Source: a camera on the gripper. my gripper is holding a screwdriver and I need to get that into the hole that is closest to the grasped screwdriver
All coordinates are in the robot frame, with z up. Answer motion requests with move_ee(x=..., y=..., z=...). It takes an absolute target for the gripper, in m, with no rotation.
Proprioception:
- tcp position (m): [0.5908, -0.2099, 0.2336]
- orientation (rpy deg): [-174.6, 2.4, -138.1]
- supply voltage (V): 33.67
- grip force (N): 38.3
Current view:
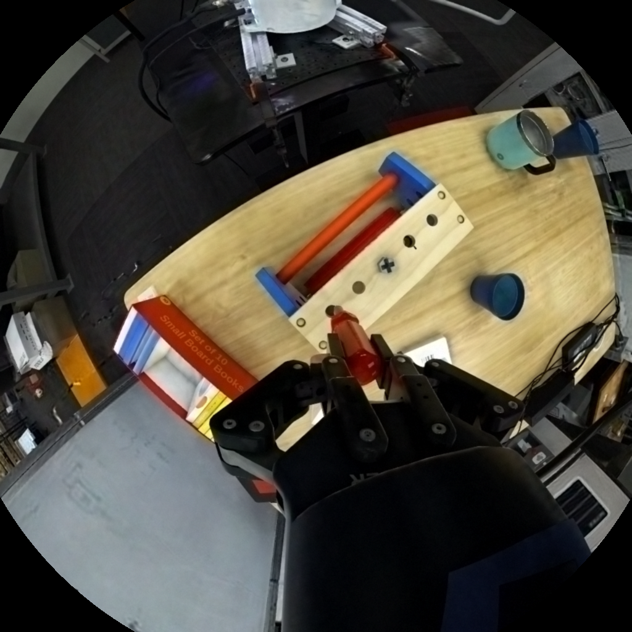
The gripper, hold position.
move_ee(x=0.5908, y=-0.2099, z=0.2336)
